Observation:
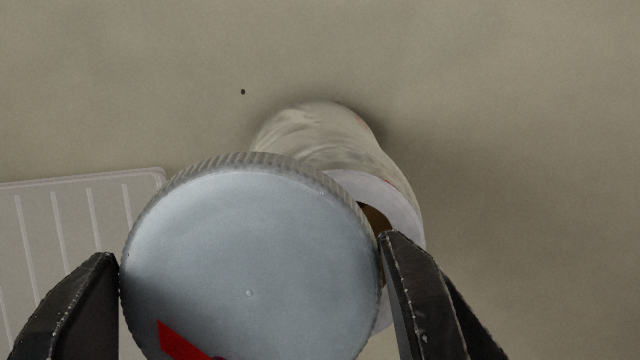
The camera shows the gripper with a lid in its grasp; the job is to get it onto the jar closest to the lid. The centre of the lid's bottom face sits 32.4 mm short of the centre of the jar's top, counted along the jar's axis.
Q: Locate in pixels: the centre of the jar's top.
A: (337, 264)
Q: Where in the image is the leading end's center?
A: (254, 274)
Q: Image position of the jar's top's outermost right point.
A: (426, 255)
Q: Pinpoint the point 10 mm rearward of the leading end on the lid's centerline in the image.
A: (249, 294)
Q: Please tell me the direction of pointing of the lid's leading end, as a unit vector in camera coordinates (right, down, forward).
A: [0.01, -0.25, 0.97]
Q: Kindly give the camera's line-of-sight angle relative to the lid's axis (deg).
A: 22 deg
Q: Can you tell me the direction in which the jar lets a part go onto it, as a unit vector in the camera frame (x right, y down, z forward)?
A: [-0.06, -0.24, 0.97]
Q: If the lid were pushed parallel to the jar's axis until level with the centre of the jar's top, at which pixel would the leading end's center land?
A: (257, 225)
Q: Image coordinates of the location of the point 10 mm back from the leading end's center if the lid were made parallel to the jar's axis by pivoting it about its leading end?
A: (252, 294)
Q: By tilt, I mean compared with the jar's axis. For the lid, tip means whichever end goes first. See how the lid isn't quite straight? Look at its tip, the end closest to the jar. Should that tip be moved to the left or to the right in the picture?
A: Left
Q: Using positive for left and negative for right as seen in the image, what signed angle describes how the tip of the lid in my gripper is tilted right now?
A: -4°
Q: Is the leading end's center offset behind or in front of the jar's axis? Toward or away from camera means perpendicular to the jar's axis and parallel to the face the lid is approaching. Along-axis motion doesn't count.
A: in front
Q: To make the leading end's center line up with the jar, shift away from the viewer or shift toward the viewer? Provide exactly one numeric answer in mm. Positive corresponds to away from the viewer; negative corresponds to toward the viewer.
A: +12.0
